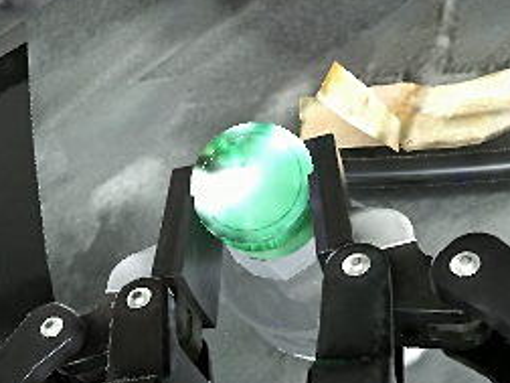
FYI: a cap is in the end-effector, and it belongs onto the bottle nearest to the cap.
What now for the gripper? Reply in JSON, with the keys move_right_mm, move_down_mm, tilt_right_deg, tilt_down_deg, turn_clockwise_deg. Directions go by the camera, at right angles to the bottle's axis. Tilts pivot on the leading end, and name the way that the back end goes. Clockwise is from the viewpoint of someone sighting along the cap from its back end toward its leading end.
{"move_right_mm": -4.4, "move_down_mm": 2.7, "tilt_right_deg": -4, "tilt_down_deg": -7, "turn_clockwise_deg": 0}
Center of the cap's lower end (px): [269, 202]
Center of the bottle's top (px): [263, 223]
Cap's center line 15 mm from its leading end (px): [254, 186]
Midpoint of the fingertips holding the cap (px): [262, 178]
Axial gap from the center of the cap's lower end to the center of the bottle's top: 7.9 mm
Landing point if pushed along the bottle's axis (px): [278, 212]
